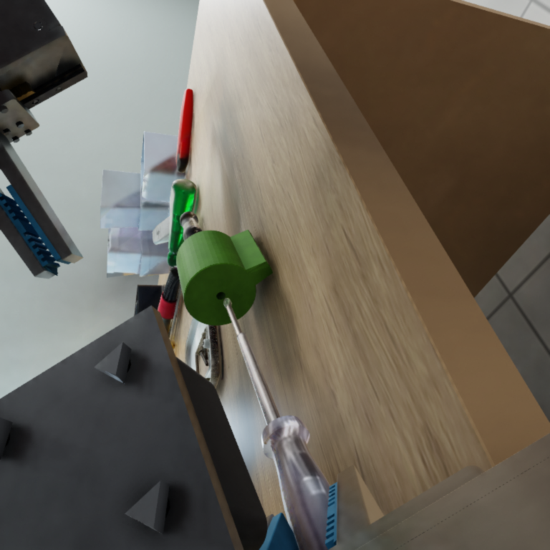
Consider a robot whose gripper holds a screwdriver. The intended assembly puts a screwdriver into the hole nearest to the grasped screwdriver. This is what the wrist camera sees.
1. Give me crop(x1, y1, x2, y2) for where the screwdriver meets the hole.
crop(170, 250, 270, 350)
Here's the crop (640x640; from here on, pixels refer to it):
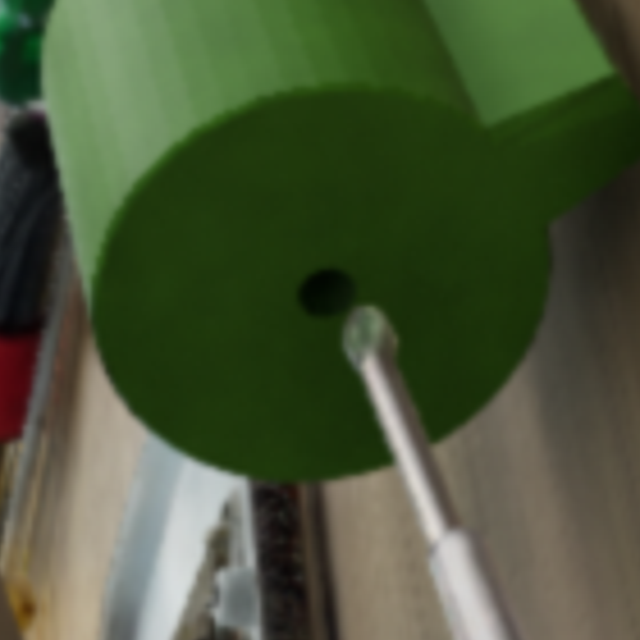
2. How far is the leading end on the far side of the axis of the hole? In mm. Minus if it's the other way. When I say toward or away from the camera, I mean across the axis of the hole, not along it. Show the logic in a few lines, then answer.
Leading end at (363, 321), hole at (327, 293)
Gap along the axis ≈ 11.9 mm
Pushed straight in, it lands at (337, 249)
Its miss has a component of 37.8 px closer to the camera
Scale that way ≈ 9.67 px/mm
Offset = 37.8 / 9.67 = 3.9 mm
=> -3.9
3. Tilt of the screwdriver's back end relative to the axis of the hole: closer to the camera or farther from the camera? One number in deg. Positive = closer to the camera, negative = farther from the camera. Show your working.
If it were straight, the screwdriver would be seen about 34° from end-on
It's seen about 34° from end-on
Its back end leans 34 - 34 = 0°
=> 0
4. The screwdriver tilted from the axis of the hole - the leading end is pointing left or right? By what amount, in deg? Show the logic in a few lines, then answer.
Leading end at (363, 321)
30 mm back along its center line: (445, 532)
If it were straight, that would be at (438, 530)
The difference has a component of 5.9 px right
At about 13.43 px/mm, that's 5.9 / 13.43 = 0.4 mm
Its back end leans asin(0.4 / 30) = 1° that way, so its leading end points left
=> 1 deg left
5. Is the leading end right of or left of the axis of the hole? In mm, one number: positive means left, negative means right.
-2.1
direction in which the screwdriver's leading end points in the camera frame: [-0.29, -0.48, 0.83]
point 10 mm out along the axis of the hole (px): (348, 354)
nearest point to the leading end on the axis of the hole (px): (352, 366)
